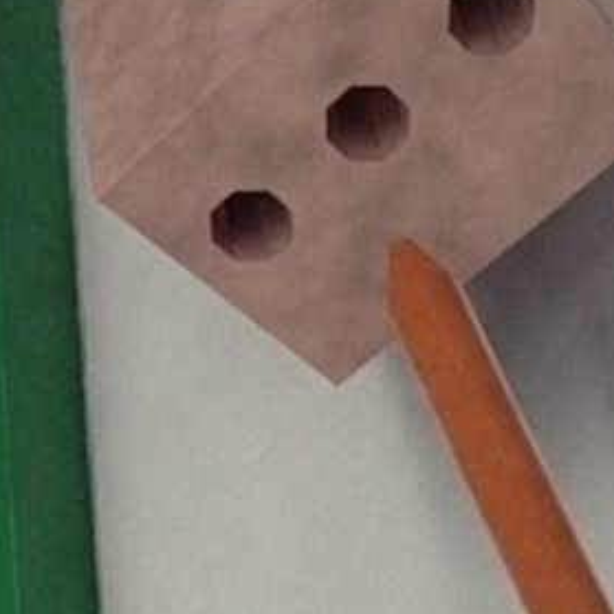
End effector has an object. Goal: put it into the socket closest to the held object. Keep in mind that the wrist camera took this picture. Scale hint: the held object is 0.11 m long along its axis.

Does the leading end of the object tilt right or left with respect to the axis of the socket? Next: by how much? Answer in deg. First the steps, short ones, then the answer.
Leading end at [400, 248]
30 mm back along its center line: [521, 511]
If it were straight, that would be at [461, 480]
The difference has a component of 50.8 px right
At about 11.9 px/mm, that's 50.8 / 11.9 = 4.3 mm
Its rear end leans asin(4.3 / 30) = 8° that way, so its leading end points left
Final answer: 8 degrees left
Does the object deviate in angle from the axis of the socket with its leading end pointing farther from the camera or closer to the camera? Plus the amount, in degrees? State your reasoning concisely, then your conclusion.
If it were straight, the object would be seen about 38° from end-on
It's seen about 50° from end-on
Its rear end leans 50 - 38 = 12° farther from the camera, so its leading end points closer to the camera
Final answer: 12 degrees closer
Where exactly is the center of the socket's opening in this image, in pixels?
[367, 124]
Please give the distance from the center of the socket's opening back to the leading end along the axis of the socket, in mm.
18.8
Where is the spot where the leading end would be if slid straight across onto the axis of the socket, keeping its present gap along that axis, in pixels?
[401, 251]
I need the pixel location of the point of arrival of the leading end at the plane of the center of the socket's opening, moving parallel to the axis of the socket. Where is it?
[367, 121]
